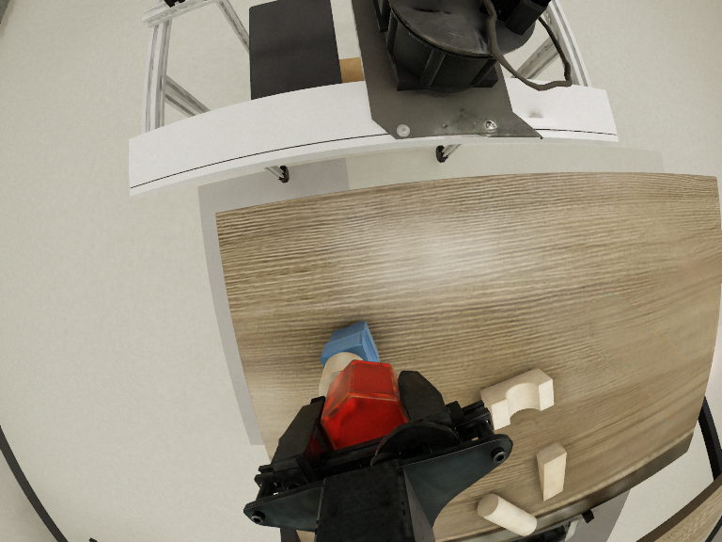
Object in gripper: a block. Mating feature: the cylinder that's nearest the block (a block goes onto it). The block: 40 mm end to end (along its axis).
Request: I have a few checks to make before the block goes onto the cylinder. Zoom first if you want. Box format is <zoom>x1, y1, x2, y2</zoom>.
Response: <zoom>280, 330, 450, 500</zoom>
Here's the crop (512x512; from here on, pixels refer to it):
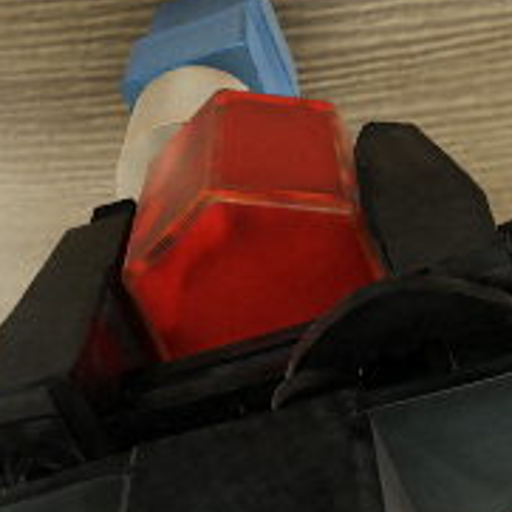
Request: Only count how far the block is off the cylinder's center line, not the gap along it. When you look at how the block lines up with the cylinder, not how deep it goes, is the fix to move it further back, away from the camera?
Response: Yes
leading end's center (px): (257, 179)
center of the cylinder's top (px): (190, 190)
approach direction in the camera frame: [0.00, -0.10, 1.00]
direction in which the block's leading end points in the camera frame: [0.01, -0.11, 0.99]
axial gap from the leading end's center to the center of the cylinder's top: 0.7 mm
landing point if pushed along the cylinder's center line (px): (257, 177)
